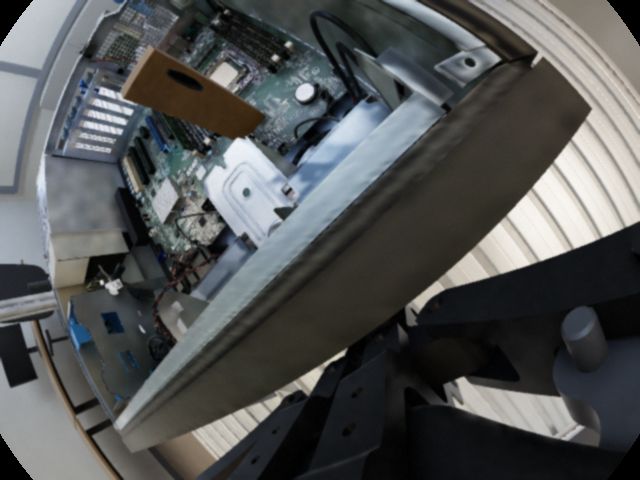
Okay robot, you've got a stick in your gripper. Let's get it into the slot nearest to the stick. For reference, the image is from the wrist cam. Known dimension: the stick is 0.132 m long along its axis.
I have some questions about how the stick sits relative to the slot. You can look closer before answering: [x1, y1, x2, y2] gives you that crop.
[120, 0, 360, 240]
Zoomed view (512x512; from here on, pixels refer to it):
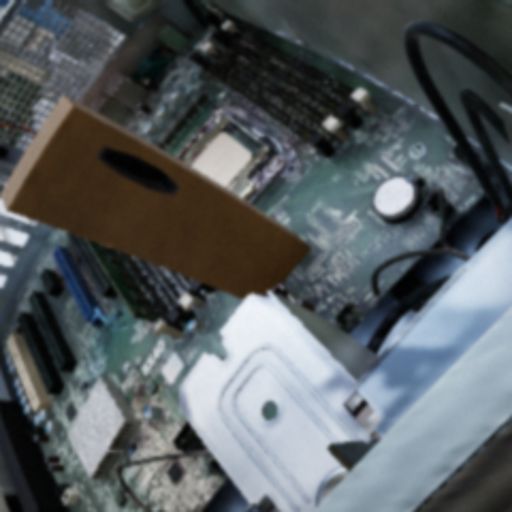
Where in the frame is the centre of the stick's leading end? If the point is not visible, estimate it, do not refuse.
(357, 442)
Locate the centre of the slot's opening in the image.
(140, 172)
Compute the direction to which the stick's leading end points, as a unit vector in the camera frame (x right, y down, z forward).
[-0.69, -0.72, 0.06]
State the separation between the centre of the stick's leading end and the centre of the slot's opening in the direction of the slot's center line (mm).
130.7 mm
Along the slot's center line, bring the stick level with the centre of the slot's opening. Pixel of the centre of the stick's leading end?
(132, 180)
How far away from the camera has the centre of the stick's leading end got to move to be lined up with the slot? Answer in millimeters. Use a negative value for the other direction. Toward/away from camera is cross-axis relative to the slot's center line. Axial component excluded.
-0.5
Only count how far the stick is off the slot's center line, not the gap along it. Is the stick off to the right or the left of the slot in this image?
The left
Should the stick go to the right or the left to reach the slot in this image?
The right
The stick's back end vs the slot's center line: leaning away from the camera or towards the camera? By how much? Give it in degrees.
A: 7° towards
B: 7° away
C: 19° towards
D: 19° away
B
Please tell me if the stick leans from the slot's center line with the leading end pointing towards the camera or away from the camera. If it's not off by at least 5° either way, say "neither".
towards
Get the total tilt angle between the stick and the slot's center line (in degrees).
8°
